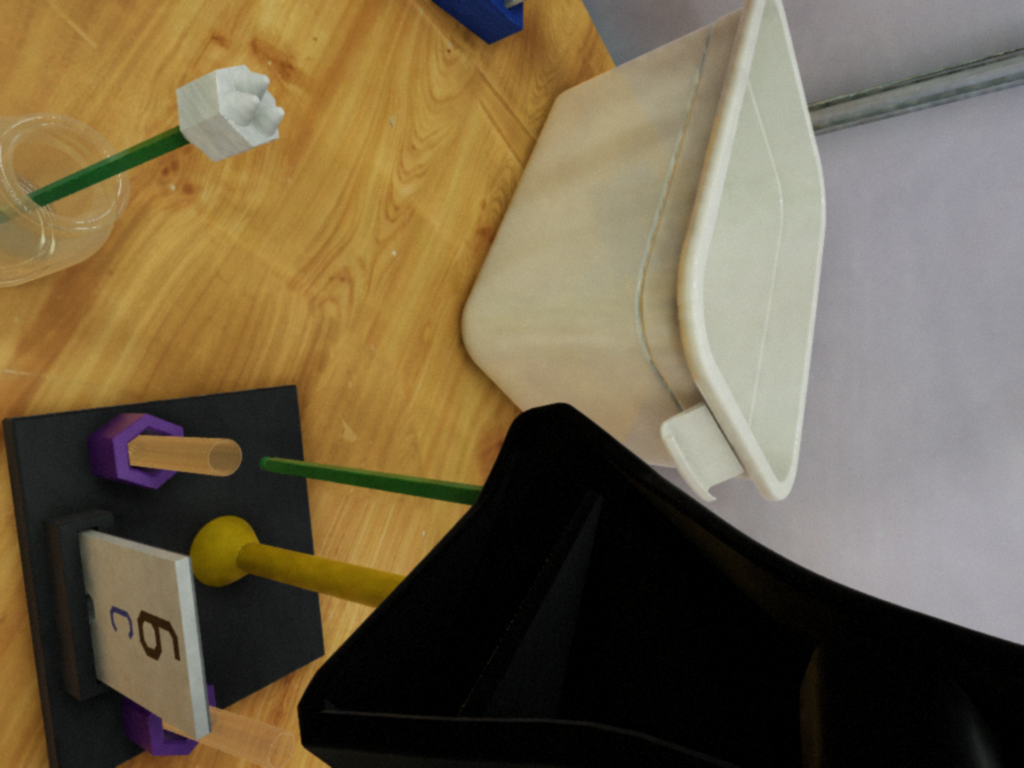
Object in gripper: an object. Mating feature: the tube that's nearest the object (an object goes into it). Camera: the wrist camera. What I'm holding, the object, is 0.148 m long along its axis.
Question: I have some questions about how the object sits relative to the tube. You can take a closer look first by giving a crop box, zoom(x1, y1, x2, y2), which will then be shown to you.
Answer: zoom(180, 370, 340, 530)
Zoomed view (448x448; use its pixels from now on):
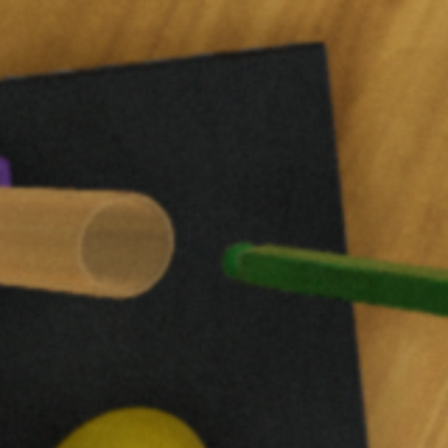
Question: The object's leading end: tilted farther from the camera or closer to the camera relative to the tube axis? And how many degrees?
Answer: 3° farther
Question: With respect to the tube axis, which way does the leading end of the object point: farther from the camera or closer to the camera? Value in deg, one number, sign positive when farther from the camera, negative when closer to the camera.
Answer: 3
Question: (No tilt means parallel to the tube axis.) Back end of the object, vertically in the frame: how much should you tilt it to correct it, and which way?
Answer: 2°, up
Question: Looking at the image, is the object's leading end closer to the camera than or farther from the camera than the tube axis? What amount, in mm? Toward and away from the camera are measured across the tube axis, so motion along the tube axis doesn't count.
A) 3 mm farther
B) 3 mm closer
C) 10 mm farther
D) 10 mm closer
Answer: C
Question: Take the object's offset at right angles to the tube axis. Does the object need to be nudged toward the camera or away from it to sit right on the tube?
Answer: Toward it
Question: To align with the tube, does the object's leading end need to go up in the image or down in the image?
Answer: Up
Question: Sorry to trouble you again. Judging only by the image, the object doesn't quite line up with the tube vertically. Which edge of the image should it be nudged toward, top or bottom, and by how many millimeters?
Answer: Top, 1 mm
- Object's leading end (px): (232, 260)
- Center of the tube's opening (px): (125, 244)
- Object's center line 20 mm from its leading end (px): (321, 273)
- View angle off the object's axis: 29°
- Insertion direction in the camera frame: [-0.80, 0.03, 0.60]
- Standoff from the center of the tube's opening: 7 mm
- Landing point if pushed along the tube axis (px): (200, 257)
